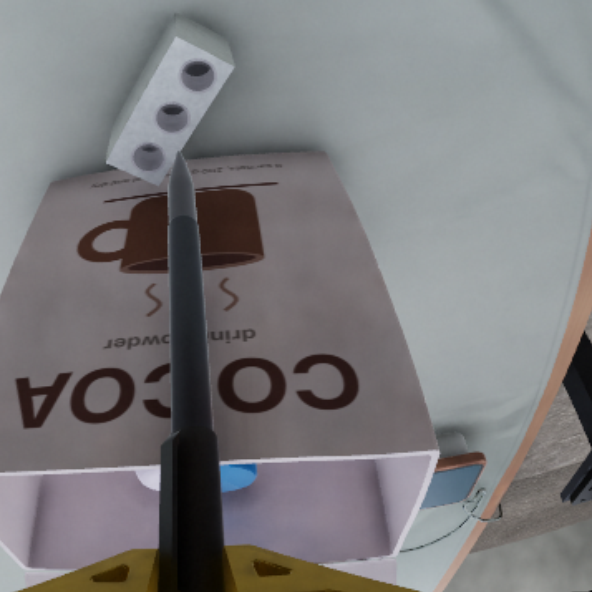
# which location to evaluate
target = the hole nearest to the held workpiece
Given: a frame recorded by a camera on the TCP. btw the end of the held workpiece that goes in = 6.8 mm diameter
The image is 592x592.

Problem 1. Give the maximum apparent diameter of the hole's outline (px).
32
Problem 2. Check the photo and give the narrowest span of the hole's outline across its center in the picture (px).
28
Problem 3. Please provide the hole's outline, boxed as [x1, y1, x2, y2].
[156, 104, 187, 132]
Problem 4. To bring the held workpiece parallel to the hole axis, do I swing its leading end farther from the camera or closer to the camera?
farther
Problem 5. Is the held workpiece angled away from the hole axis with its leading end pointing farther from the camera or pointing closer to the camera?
closer
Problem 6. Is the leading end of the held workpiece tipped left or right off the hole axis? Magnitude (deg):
1.5° left
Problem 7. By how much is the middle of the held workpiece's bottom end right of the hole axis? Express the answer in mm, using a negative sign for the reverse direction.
3
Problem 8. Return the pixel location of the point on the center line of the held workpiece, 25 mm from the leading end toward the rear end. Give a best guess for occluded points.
(181, 193)
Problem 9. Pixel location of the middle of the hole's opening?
(172, 118)
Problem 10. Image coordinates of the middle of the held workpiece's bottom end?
(178, 151)
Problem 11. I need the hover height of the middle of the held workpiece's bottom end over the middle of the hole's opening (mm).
22
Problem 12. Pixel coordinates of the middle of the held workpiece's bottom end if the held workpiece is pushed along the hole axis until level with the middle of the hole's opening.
(178, 125)
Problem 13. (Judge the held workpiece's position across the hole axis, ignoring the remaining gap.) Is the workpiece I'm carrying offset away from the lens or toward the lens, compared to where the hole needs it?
It's offset away from the lens.
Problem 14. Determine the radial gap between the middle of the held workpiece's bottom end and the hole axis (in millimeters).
4
